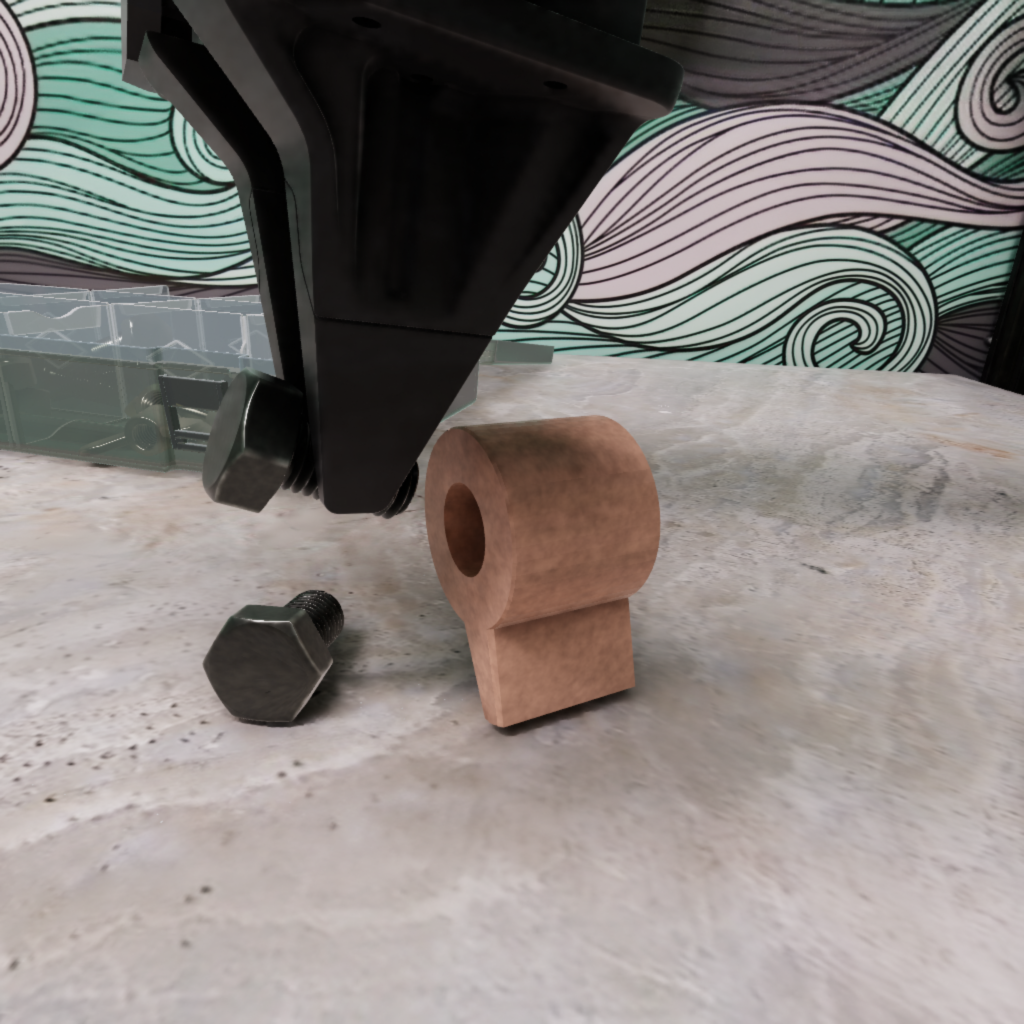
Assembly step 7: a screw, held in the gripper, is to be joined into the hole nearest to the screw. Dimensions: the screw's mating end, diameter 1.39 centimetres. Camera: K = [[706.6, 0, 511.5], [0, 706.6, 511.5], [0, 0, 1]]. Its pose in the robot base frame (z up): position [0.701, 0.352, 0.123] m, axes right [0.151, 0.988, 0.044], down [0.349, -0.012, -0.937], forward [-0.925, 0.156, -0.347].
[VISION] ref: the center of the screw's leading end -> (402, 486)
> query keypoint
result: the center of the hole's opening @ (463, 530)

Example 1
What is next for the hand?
Swing the screw's back end 22° down in the image and 9° farther from the camera, pivoting on its leading end. Shift the screw 10.1 mm down in the image and 2.2 mm farther from the camera. Then slide it straight in.

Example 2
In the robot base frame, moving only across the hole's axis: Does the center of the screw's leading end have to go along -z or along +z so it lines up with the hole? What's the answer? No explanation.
-z

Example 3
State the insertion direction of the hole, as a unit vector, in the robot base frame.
[-0.35, 0.94, 0.00]

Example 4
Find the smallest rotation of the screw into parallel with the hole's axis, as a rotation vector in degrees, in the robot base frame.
[22, 8, 0]

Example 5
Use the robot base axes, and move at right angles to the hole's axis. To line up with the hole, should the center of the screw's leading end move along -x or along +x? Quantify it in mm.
+x, 1.7 mm

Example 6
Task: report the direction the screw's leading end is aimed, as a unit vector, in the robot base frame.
[-0.31, 0.86, -0.40]

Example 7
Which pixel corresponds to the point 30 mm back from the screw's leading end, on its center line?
(246, 437)

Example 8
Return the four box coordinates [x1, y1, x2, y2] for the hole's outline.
[444, 482, 485, 577]

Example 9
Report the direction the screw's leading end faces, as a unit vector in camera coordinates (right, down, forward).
[0.79, 0.25, 0.56]

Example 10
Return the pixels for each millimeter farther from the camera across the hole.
2.0

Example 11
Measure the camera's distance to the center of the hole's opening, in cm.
14.4 cm

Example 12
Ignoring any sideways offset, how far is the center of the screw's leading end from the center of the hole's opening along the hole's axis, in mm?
12.2 mm

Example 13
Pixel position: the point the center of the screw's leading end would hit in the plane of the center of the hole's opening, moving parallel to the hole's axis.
(460, 479)
